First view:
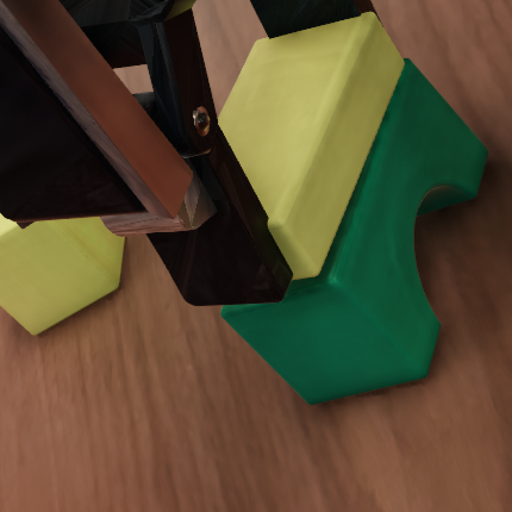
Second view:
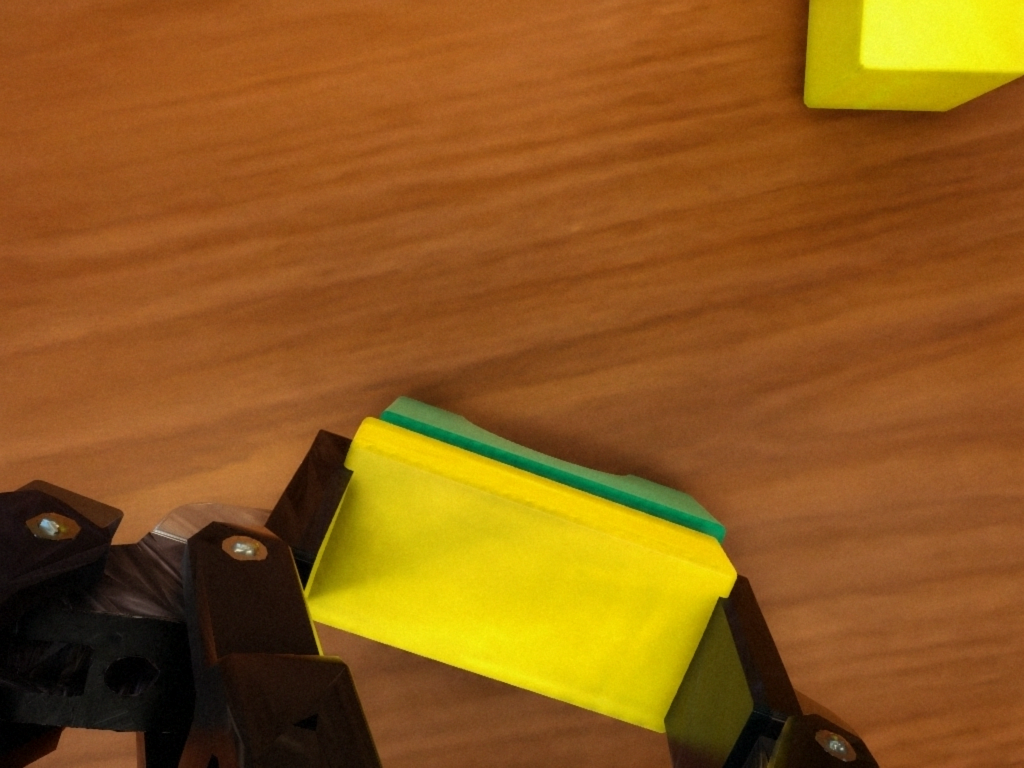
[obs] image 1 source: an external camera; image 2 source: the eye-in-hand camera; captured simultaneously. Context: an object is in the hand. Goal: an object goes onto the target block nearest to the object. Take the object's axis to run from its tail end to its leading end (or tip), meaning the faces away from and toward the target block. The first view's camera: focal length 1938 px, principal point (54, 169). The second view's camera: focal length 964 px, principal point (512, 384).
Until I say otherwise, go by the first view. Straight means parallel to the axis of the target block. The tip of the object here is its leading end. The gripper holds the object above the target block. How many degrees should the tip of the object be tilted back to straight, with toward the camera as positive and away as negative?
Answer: +3°
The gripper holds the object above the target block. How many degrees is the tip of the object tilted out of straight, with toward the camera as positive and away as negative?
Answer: -3°
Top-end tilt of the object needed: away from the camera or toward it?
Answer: The top end needs tilting 3° away from the camera.
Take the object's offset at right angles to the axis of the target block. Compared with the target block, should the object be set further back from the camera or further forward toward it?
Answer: Further back
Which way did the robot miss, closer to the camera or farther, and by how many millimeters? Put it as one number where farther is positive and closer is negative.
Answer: -2 mm
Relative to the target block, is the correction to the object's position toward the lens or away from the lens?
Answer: Away from the lens
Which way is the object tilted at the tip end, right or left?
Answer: Left
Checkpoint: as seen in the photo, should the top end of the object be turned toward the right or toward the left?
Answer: left
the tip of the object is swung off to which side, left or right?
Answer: left
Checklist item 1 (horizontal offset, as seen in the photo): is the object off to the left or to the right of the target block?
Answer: Left
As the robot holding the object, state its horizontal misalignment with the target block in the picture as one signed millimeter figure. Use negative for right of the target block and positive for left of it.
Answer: +1 mm
